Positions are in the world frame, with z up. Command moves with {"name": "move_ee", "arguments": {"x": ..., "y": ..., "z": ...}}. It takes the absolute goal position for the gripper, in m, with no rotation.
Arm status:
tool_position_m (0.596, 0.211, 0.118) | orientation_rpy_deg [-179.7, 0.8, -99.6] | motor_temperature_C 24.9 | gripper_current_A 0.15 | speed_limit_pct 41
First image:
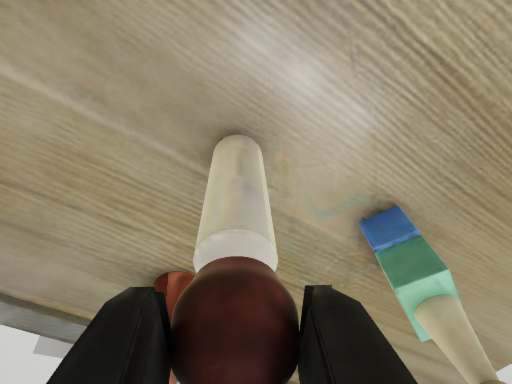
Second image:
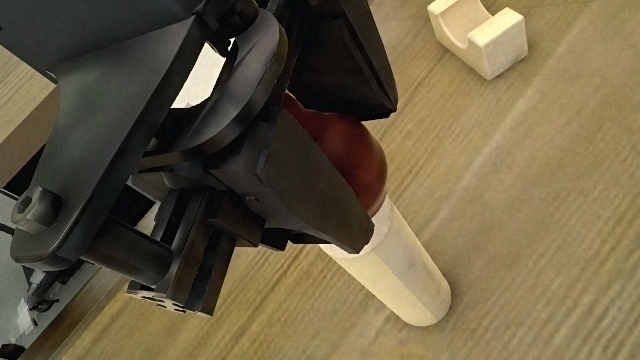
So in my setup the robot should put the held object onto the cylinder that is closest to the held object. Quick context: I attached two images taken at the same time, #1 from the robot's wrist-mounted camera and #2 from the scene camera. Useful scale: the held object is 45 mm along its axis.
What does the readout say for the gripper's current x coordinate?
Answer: 0.596
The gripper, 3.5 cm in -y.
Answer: {"name": "move_ee", "arguments": {"x": 0.596, "y": 0.176, "z": 0.118}}
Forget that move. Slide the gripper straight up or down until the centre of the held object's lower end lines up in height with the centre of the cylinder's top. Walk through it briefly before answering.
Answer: Now at (0.596, 0.211, 0.118)
Move by (0.000, 0.000, -0.016)
x: 0.596 + 0.000 = 0.596
y: 0.211 + 0.000 = 0.211
z: 0.118 - 0.016 = 0.102
So: {"name": "move_ee", "arguments": {"x": 0.596, "y": 0.211, "z": 0.102}}
